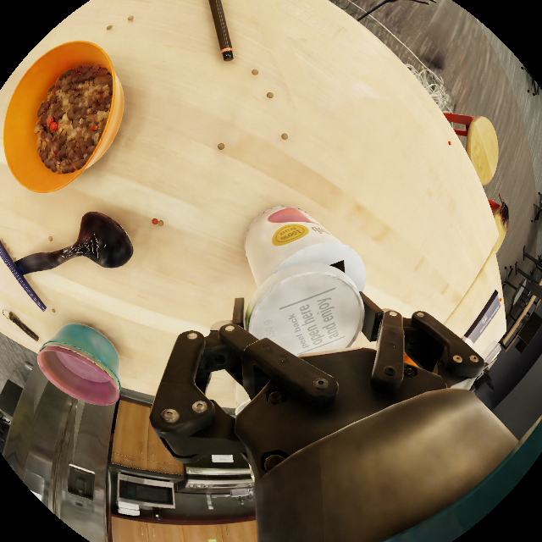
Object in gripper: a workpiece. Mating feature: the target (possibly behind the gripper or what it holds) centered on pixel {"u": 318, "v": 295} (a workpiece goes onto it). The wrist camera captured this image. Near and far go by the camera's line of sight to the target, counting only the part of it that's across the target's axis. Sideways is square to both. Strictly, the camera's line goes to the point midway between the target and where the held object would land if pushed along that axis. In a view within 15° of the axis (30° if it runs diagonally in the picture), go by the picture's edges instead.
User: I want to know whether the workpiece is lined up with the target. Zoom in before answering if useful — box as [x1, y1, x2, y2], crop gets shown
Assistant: [180, 200, 410, 430]
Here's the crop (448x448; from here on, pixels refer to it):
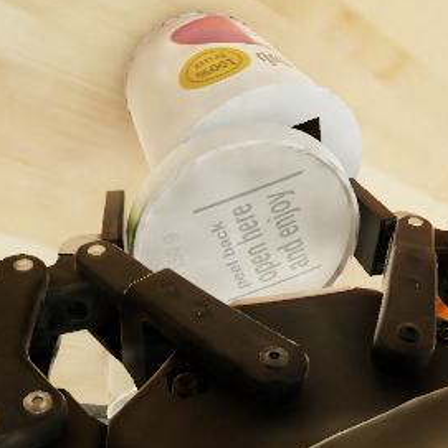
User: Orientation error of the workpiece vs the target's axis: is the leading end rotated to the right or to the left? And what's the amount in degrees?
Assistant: 0 degrees
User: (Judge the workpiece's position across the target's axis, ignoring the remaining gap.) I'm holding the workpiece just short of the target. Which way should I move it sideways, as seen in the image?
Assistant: Right.
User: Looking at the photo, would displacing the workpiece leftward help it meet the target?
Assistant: No
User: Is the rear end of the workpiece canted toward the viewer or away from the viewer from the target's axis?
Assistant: Toward
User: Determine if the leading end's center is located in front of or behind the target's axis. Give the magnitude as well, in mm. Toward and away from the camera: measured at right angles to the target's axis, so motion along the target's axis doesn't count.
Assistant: Behind, 4.8 mm
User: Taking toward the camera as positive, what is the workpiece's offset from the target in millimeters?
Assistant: -4.8 mm
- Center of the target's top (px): (270, 186)
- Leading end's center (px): (245, 235)
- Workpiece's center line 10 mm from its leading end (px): (252, 251)
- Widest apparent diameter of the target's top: 220 px
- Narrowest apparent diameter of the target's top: 159 px
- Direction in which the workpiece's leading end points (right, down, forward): [-0.10, -0.32, 0.94]
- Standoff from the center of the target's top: 9.6 mm
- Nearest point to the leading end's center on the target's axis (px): (281, 203)
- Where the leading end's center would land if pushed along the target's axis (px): (236, 217)
